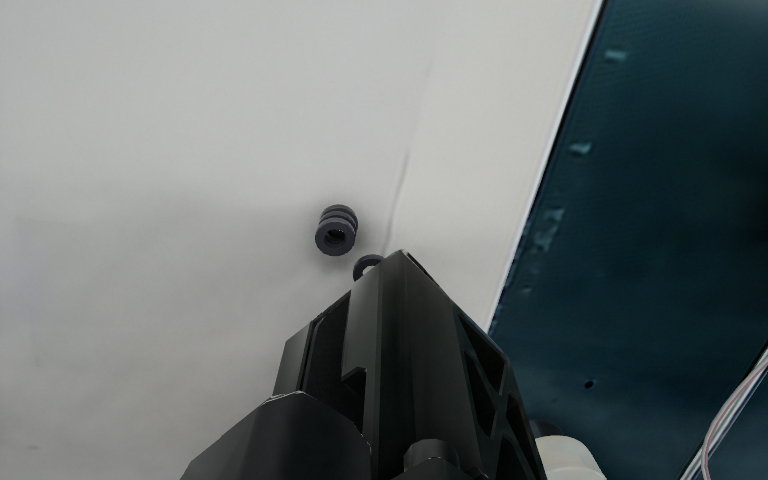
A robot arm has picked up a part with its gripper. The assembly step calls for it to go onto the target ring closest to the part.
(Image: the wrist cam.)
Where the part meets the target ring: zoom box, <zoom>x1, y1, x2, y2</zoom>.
<zoom>290, 160, 460, 330</zoom>
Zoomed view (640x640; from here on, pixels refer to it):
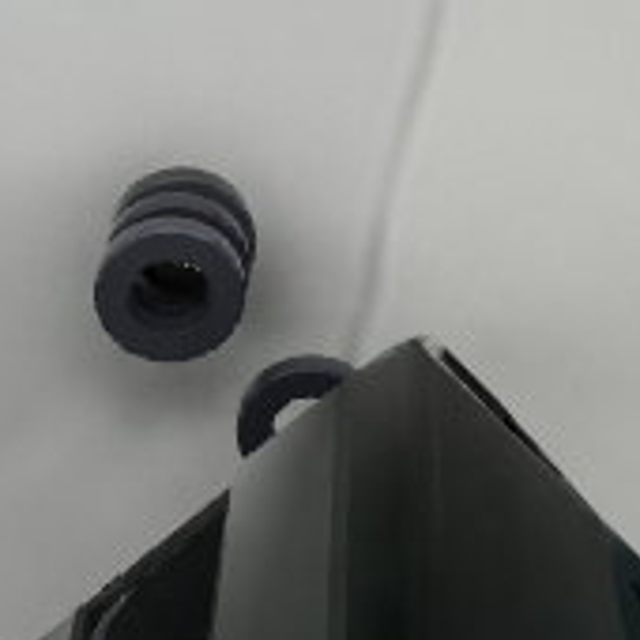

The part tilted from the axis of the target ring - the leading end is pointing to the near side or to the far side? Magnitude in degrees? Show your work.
If it were straight, the part would be seen about 30° from end-on
It's seen about 29° from end-on
Its tail end leans 30 - 29 = 1° to the near side, so its leading end points to the far side
Final answer: 1° to the far side

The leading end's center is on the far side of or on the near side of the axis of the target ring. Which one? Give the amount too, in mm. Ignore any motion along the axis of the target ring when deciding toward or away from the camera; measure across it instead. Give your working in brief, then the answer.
Leading end at (312, 418), target ring at (170, 298)
Gap along the axis ≈ 2.1 mm
Pushed straight on, it lands at (309, 402)
Its miss has a component of 117.0 px to the far side
Scale that way ≈ 13.85 px/mm
Offset = 117.0 / 13.85 = 8.4 mm
Final answer: 8.4 mm to the far side

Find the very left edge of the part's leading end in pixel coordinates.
(237, 422)

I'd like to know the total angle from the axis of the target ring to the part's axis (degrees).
6
